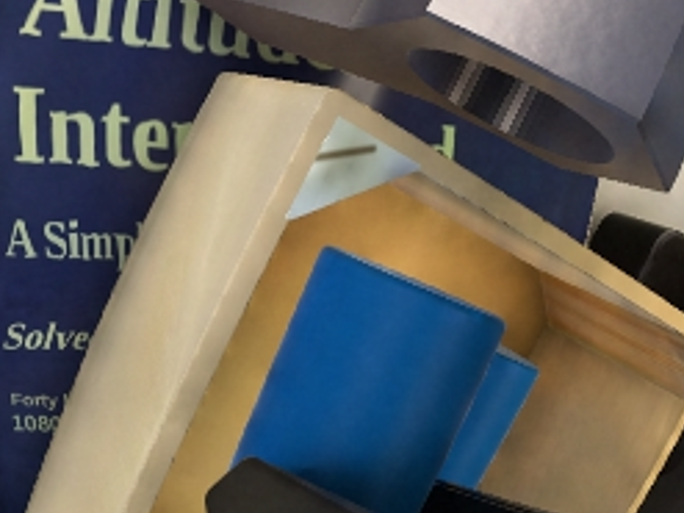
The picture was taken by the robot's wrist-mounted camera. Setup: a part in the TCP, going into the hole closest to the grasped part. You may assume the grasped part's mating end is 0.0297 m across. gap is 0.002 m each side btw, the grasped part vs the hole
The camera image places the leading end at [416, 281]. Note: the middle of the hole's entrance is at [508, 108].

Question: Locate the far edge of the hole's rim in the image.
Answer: [498, 128]
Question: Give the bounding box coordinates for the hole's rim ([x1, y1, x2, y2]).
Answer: [406, 48, 614, 163]
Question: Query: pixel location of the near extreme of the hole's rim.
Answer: [523, 80]
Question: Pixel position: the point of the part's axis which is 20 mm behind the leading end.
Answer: [362, 405]
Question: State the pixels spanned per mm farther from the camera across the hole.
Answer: 1.6
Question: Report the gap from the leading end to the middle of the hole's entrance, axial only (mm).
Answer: 28.3
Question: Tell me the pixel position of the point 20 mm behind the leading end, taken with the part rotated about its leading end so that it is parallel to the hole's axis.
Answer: [355, 400]
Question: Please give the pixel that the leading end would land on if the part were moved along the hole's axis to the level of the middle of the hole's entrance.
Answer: [503, 110]
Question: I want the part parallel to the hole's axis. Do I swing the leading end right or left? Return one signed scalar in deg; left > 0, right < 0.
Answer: -4.0
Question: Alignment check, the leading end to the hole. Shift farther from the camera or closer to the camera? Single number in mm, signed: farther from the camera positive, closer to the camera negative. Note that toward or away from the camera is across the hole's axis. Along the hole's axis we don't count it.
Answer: -2.4
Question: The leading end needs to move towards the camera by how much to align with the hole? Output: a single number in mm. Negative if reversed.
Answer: 2.4
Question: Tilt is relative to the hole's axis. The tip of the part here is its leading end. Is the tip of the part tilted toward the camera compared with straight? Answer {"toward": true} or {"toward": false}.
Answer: {"toward": false}
